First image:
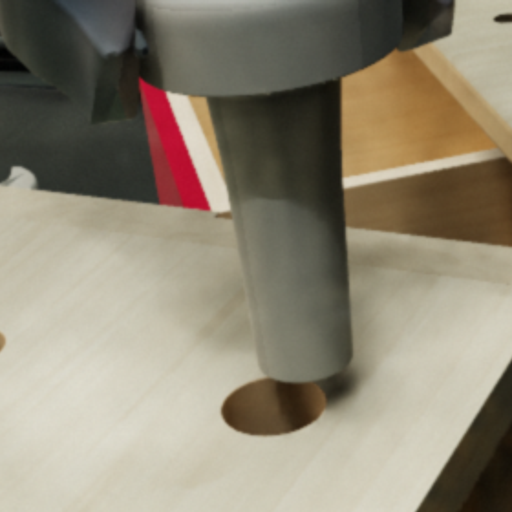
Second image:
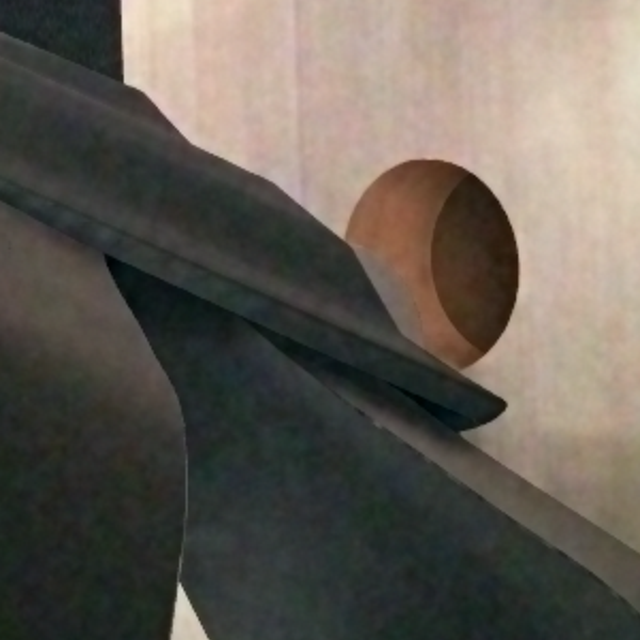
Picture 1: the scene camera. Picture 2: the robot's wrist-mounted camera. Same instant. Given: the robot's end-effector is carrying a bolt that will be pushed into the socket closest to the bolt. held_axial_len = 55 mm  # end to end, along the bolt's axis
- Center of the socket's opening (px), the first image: (273, 405)
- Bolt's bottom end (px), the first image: (305, 358)
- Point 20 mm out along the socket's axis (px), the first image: (258, 286)
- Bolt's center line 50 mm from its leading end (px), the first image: (263, 6)
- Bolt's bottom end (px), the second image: (344, 340)
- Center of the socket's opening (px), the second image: (427, 267)
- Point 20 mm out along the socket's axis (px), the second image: (255, 280)
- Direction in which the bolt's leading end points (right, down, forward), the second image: [0.61, -0.03, 0.79]
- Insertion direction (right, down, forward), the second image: [0.63, -0.02, 0.78]
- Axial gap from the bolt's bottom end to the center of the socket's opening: 5.8 mm
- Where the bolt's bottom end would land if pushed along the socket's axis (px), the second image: (390, 334)
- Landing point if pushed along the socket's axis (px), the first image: (308, 391)

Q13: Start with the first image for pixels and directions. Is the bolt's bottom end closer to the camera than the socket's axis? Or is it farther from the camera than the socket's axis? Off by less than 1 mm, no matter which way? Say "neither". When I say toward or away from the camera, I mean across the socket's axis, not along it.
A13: Farther

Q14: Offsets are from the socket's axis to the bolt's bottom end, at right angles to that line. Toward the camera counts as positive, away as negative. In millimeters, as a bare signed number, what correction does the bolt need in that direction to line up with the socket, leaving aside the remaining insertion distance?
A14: 2.6

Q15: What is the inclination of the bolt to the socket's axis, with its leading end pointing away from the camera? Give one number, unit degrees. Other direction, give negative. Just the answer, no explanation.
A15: -1

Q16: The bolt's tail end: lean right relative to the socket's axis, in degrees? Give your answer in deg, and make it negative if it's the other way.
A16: -1

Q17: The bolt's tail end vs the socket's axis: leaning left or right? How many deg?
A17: Left, 1°

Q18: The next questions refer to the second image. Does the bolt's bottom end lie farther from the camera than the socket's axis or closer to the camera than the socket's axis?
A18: Farther

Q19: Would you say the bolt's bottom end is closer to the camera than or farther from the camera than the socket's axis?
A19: Farther
